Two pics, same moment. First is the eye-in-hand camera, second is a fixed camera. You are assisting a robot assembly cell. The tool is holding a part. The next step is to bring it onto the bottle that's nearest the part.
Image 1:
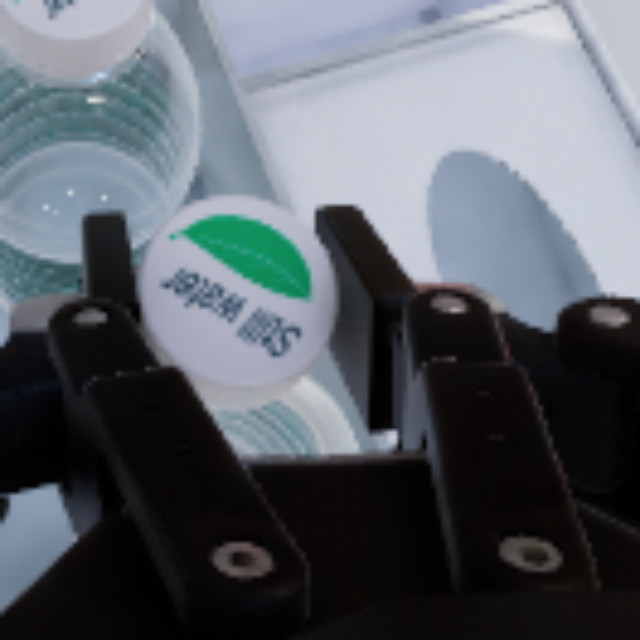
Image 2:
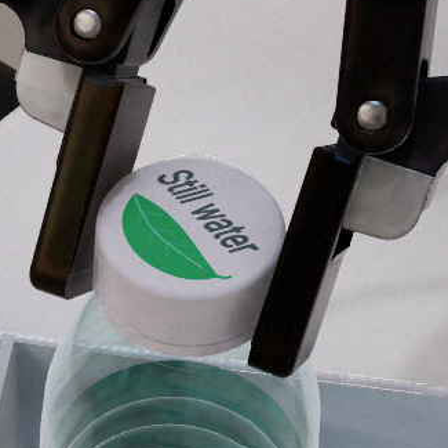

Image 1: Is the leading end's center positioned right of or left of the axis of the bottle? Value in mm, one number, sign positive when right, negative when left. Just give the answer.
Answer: -6.6
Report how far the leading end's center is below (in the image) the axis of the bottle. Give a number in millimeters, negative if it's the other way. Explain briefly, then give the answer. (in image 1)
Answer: Leading end at [225, 312], bottle at [272, 442]
Gap along the axis ≈ 2.7 mm
Pushed straight on, it lands at [223, 316]
Its miss has a component of 127.1 px up in the image
Scale that way ≈ 6.01 px/mm
Offset = 127.1 / 6.01 = 21.1 mm
Answer: -21.1
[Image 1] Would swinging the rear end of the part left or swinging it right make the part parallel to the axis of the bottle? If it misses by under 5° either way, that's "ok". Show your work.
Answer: Leading end at [225, 312]
10 mm back along its center line: [233, 296]
If it were straight, that would be at [233, 296]
The difference has a component of 0.4 px right
At about 6.22 px/mm, that's 0.4 / 6.22 = 0.1 mm
Its rear end leans asin(0.1 / 10) = 1° that way, so its leading end points left
Answer: ok
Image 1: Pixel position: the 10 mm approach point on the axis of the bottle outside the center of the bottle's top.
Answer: [283, 432]
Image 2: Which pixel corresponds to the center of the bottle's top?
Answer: [198, 200]
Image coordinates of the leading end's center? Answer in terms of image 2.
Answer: [187, 282]
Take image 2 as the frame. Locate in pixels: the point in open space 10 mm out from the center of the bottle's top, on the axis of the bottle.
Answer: [201, 162]
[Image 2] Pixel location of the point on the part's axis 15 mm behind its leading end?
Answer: [191, 224]
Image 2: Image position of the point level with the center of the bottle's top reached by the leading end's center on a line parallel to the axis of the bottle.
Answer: [186, 292]
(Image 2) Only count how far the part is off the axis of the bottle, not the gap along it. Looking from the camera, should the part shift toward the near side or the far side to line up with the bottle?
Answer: Far side
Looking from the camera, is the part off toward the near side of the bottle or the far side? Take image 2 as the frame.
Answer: Near side
